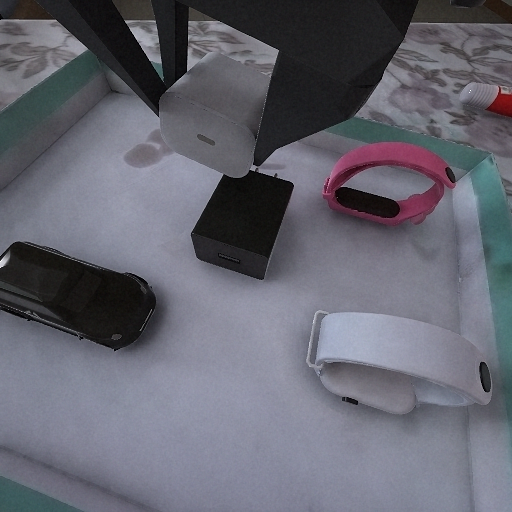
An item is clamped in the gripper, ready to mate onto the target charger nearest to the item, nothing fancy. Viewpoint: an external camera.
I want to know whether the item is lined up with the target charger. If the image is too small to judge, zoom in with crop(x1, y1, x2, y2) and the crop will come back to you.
crop(70, 70, 320, 320)
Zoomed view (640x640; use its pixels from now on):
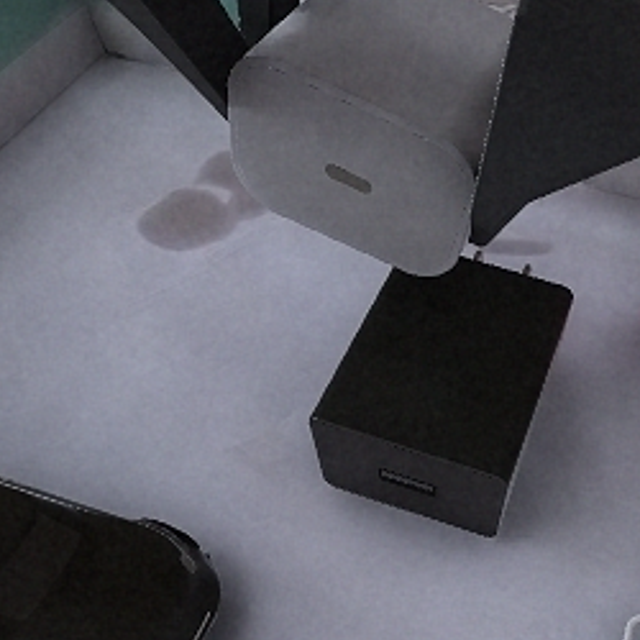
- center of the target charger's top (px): [450, 346]
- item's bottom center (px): [384, 181]
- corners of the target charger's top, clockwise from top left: [408, 238], [574, 287], [503, 480], [307, 415]
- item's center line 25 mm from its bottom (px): [405, 56]
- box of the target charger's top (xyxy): [307, 238, 574, 480]
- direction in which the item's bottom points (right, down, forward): [-0.26, 0.47, 0.84]
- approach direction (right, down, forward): [-0.07, 0.48, 0.87]
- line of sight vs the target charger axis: 40°
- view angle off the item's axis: 53°
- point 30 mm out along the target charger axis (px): [457, 228]
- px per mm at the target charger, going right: 4.9
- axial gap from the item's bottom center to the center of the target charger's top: 17.0 mm
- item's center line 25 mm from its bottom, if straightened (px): [376, 52]
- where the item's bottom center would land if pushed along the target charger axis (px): [388, 247]

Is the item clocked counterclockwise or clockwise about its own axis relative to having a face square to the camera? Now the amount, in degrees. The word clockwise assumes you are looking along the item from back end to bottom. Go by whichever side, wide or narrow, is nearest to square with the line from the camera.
clockwise, 16°

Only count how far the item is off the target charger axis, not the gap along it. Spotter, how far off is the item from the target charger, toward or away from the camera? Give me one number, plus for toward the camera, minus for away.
-28.3 mm

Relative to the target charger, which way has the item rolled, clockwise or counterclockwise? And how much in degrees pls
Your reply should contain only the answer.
0°
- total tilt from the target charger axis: 11°
